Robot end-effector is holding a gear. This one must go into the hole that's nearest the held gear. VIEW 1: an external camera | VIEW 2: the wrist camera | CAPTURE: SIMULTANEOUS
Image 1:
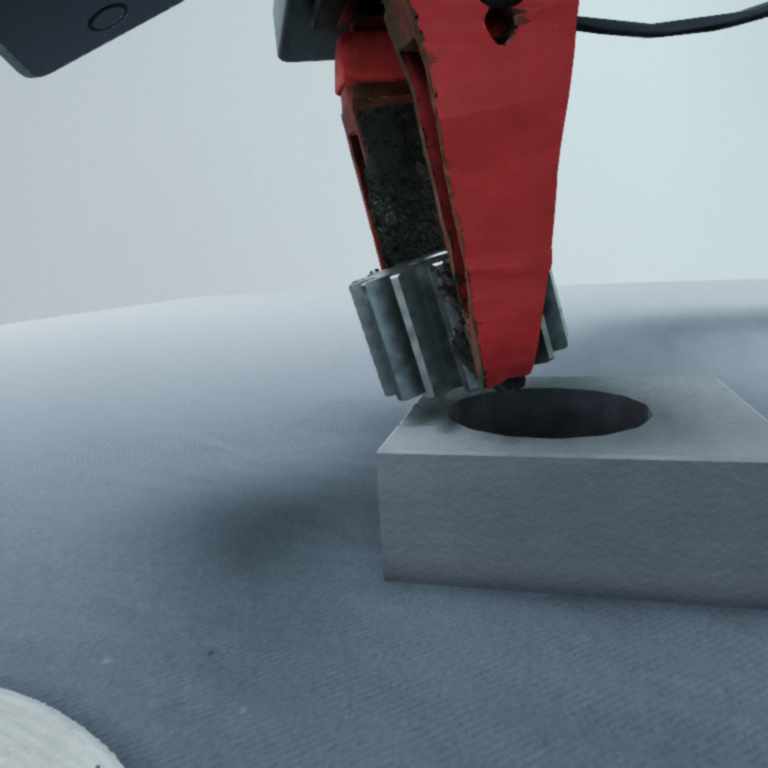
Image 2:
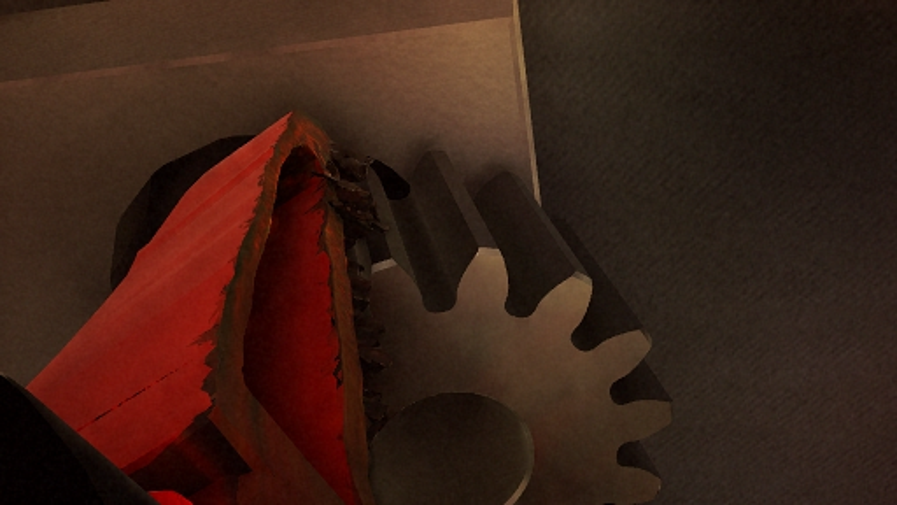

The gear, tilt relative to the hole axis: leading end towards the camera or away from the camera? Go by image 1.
Away
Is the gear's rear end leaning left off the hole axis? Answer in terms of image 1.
Yes
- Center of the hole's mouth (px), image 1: (545,409)
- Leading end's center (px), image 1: (474,364)
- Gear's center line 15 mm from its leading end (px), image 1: (455,300)
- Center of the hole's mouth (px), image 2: (290,297)
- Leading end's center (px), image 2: (407,330)
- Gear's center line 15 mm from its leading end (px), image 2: (430,403)
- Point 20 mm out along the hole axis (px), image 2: (258,403)
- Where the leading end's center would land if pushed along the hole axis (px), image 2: (414,278)
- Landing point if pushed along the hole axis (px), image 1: (475,409)
